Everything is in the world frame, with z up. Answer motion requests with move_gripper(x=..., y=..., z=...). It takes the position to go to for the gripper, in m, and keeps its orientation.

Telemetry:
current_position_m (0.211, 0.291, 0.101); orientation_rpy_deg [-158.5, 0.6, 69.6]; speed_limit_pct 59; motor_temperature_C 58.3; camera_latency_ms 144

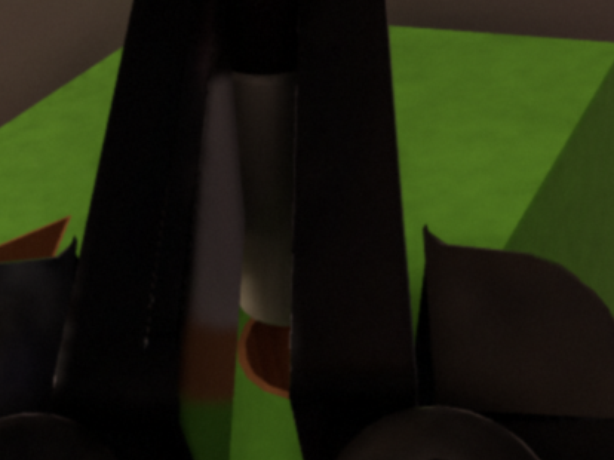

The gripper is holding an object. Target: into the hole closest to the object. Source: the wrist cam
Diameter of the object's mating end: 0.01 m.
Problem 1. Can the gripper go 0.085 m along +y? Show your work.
Now at (0.211, 0.291, 0.101)
Move by (0.000, 0.085, 0.000)
x: 0.211 + 0.000 = 0.211
y: 0.291 + 0.085 = 0.376
z: 0.101 + 0.000 = 0.101
Answer: move_gripper(x=0.211, y=0.376, z=0.101)
